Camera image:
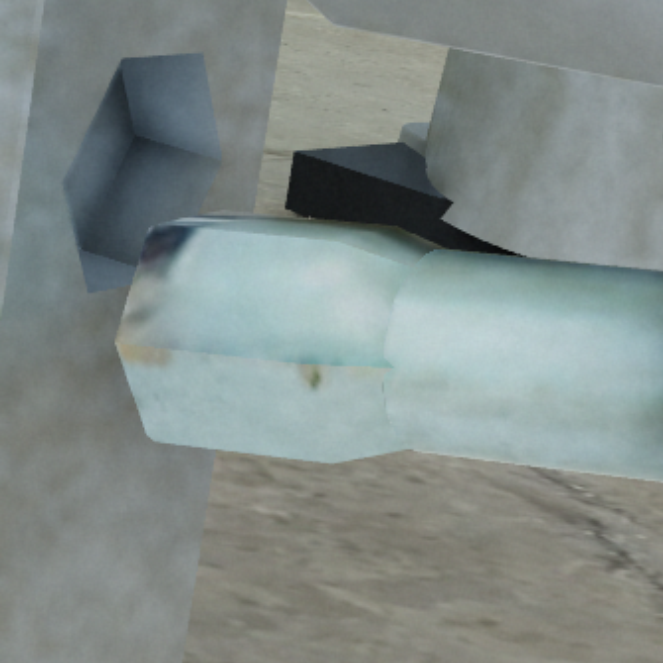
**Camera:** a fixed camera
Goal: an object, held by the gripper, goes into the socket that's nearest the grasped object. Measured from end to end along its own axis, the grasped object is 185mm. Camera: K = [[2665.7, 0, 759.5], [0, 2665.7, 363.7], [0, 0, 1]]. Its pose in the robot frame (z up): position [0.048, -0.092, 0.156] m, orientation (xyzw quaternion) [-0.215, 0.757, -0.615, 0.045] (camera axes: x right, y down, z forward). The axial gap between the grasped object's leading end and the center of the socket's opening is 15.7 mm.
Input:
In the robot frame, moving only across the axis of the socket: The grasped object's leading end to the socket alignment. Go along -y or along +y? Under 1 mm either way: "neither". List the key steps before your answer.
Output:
Move toward the bottom of the picture ≈ -15.1 mm, along [0.00, 0.28, -0.96]
Move to the far side ≈ 9.2 mm, along [0.00, -0.96, -0.28]
y: -15.1 × 0.28 + 9.2 × -0.96 = -13.1 mm
Answer: -y
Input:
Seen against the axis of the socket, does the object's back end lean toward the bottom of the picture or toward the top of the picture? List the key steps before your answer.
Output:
Leading end at [178, 323]
50 mm back along its center line: [603, 370]
If it were straight, that would be at [582, 452]
The difference has a component of 83.6 px toward the top of the picture
At about 9.72 px/mm, that's 83.6 / 9.72 = 8.6 mm
Its back end leans asin(8.6 / 50) = 10° that way, so its leading end points toward the bottom of the picture
Answer: Up
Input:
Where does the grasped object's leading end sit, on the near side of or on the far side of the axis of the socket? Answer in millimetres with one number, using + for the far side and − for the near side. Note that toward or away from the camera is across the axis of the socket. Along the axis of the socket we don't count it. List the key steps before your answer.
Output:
Leading end at [178, 323], socket at [146, 171]
Gap along the axis ≈ 15.7 mm
Pushed straight in, it lands at [61, 285]
Its miss has a component of 46.4 px to the near side
Scale that way ≈ 5.05 px/mm
Offset = 46.4 / 5.05 = 9.2 mm
Answer: -9.2
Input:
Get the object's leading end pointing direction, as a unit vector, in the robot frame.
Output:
[0.99, 0.06, -0.16]
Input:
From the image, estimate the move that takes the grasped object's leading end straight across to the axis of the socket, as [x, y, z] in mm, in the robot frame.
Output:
[0.0, -13.0, 11.9]
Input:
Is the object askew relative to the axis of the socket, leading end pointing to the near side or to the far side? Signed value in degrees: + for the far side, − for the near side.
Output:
-1
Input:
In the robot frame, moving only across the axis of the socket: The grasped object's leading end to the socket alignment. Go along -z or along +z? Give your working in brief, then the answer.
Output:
Move toward the bottom of the picture ≈ -15.1 mm, along [0.00, 0.28, -0.96]
Move to the far side ≈ 9.2 mm, along [0.00, -0.96, -0.28]
z: -15.1 × -0.96 + 9.2 × -0.28 = 11.9 mm
Answer: +z
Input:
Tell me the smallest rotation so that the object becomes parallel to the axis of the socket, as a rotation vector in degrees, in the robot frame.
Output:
[0, -9, -3]
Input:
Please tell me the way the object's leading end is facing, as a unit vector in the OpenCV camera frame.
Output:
[-0.94, -0.10, 0.31]
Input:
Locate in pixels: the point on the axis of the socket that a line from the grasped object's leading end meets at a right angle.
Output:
[261, 205]
